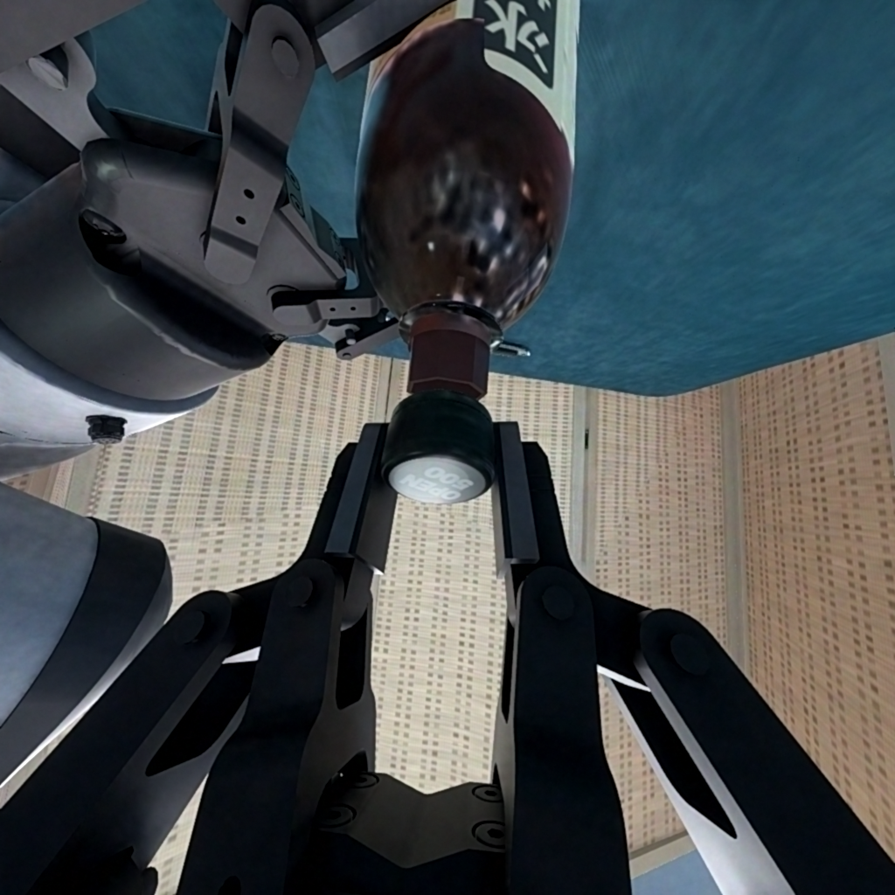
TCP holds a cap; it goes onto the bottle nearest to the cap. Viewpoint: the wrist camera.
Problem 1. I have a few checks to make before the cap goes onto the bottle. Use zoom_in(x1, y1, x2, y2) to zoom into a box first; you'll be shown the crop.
zoom_in(320, 340, 490, 510)
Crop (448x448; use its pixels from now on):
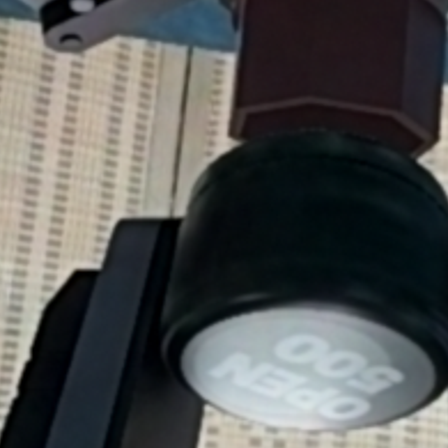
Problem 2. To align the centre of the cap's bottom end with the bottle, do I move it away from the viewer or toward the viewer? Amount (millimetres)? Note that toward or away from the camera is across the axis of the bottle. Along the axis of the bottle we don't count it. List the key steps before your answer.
Leading end at (321, 226), bottle at (331, 139)
Gap along the axis ≈ 10.2 mm
Pushed straight on, it lands at (328, 138)
Its miss has a component of 0.7 px toward the viewer
Scale that way ≈ 2.87 px/mm
Offset = 0.7 / 2.87 = 0.2 mm
Answer: Away, 0.2 mm
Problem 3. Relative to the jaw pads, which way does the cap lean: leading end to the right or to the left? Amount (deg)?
0°
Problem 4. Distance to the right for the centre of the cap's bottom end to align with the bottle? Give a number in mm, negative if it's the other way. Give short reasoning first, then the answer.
Leading end at (321, 226), bottle at (331, 139)
Gap along the axis ≈ 10.2 mm
Pushed straight on, it lands at (328, 138)
Its miss has a component of 2.9 px to the left
Scale that way ≈ 8.77 px/mm
Offset = 2.9 / 8.77 = 0.3 mm
Answer: 0.3
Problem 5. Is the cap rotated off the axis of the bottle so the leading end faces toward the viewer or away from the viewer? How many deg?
Away, 27°
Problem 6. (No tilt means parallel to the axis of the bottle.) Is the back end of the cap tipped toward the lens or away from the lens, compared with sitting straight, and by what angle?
Toward the lens, 27°
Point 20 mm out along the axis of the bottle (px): (316, 313)
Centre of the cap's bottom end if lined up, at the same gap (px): (324, 227)
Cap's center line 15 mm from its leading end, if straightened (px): (310, 360)
